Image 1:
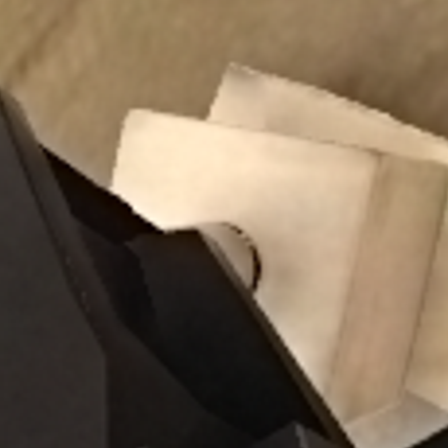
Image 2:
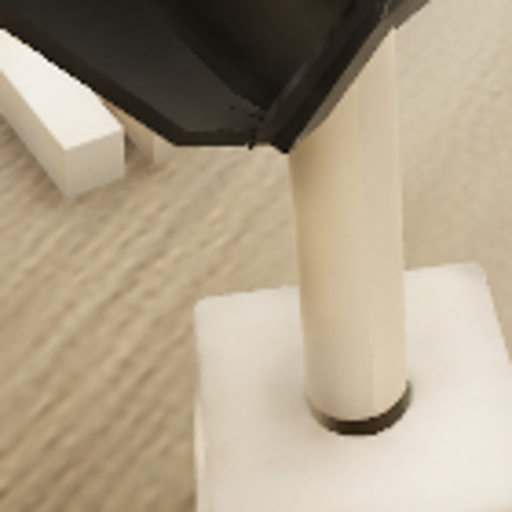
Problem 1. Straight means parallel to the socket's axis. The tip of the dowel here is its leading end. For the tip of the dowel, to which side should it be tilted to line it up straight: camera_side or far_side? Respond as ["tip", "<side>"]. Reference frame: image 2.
["tip", "far_side"]

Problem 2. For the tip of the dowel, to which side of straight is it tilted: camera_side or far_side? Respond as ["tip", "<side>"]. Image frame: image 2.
["tip", "camera_side"]

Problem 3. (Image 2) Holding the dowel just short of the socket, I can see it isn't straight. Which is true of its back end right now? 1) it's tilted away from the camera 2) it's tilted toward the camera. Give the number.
1

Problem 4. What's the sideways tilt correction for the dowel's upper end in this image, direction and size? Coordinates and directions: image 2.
Right, 5°
